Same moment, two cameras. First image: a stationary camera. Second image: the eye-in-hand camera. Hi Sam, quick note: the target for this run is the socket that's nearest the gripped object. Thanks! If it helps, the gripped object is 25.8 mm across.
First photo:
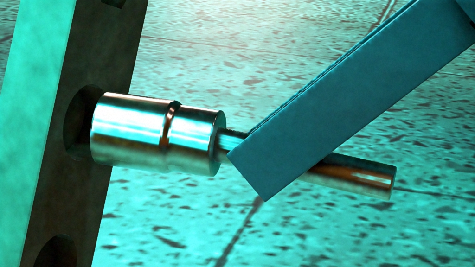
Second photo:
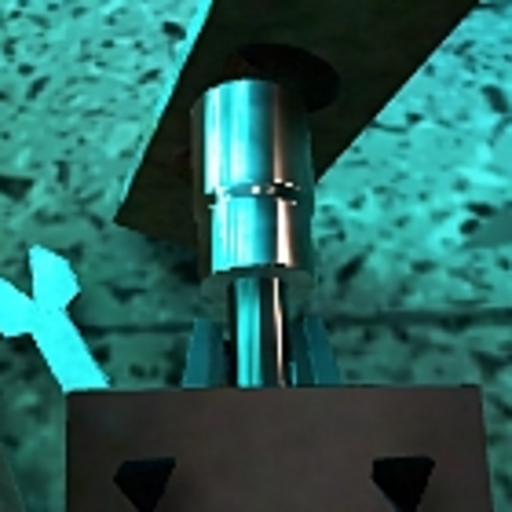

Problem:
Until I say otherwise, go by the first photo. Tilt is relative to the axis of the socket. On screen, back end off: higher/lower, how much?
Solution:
Higher, 5°
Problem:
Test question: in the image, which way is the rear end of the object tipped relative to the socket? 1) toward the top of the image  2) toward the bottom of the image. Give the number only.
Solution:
1
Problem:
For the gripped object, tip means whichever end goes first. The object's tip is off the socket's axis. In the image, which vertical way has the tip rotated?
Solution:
Down
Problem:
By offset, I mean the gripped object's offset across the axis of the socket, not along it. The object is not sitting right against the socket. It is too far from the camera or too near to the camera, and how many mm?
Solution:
Too near to the camera, by 5.7 mm.
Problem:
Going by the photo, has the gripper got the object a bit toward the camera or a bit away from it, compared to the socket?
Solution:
A bit toward the camera, 5.7 mm.
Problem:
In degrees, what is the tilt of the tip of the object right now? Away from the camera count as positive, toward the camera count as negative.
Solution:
-13°
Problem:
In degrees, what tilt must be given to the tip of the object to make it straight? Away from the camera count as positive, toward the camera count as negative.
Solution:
+13°
